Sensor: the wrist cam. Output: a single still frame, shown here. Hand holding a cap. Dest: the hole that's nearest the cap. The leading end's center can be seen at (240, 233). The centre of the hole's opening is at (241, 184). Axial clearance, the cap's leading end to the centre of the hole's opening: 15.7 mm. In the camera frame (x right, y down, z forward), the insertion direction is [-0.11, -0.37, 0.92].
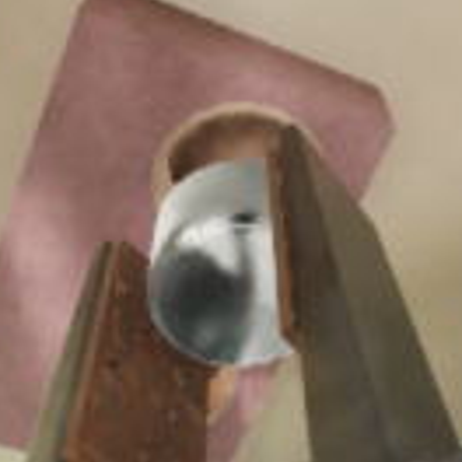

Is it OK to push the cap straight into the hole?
Not yet. Tilt the cap's rear end 4° toward the viewer, pivoting on its leading end. Move the cap 2 mm toward the viewer. Then push it straight in.
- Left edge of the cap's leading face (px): (155, 234)
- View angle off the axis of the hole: 26°
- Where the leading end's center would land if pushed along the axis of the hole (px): (240, 194)
